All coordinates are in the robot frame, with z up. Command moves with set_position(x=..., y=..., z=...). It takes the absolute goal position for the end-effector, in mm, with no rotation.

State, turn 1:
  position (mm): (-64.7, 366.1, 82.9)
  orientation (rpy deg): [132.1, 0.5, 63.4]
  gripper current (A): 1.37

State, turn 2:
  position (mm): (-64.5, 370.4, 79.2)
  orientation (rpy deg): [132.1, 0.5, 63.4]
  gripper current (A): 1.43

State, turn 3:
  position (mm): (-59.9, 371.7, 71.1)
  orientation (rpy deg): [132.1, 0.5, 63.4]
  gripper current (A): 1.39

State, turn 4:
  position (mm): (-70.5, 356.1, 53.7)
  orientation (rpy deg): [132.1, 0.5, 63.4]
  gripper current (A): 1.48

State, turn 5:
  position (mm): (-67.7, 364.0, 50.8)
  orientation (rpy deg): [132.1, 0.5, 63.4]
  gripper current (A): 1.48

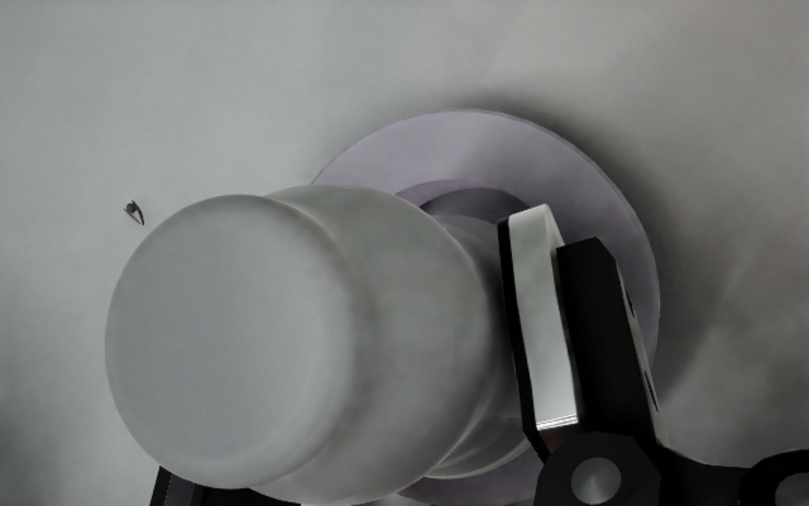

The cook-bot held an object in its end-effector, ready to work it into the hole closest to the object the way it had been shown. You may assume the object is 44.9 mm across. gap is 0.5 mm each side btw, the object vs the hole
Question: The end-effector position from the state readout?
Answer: (-67.7, 364.0, 50.8)
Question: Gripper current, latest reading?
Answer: 1.48 A
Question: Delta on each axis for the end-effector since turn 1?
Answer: (-3.0, -2.1, -32.1)
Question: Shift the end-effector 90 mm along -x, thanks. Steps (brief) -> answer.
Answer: Now at (-67.7, 364.0, 50.8)
Move by (-90.0, 0.0, 0.0)
x: -67.7 - 90.0 = -157.7
y: 364.0 + 0.0 = 364.0
z: 50.8 + 0.0 = 50.8
Answer: set_position(x=-157.7, y=364.0, z=50.8)
